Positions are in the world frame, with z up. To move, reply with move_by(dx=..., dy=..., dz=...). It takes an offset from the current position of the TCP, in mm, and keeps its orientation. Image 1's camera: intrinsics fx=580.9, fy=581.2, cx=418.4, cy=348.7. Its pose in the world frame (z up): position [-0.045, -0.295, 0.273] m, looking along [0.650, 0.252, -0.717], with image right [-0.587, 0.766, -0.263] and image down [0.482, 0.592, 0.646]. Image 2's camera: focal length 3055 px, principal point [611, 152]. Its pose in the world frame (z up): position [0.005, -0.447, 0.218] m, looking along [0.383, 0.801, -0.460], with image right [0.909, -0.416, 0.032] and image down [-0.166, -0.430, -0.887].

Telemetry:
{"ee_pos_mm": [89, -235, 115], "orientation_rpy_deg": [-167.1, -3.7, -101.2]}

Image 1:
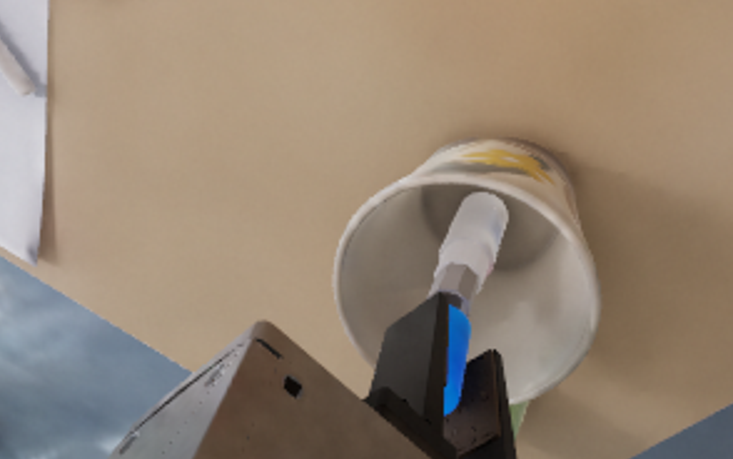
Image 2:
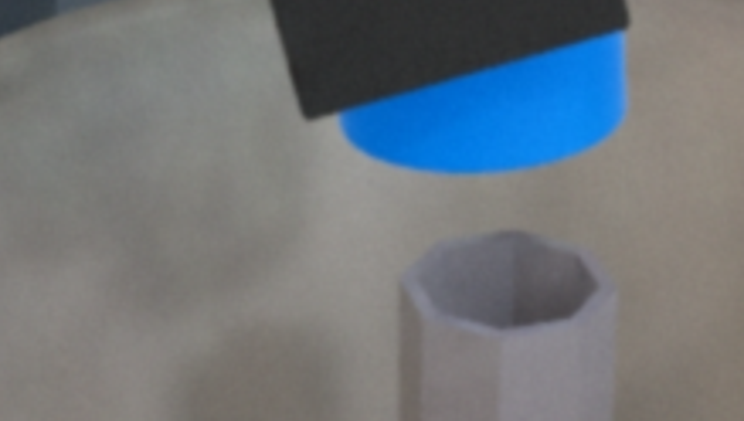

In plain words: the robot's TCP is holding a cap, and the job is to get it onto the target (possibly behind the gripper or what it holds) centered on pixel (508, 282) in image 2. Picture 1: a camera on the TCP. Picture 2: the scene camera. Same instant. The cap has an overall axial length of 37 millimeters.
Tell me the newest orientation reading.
[-167.1, -3.7, -101.2]
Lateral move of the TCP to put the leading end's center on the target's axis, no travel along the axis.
move_by(dx=3, dy=1, dz=0)
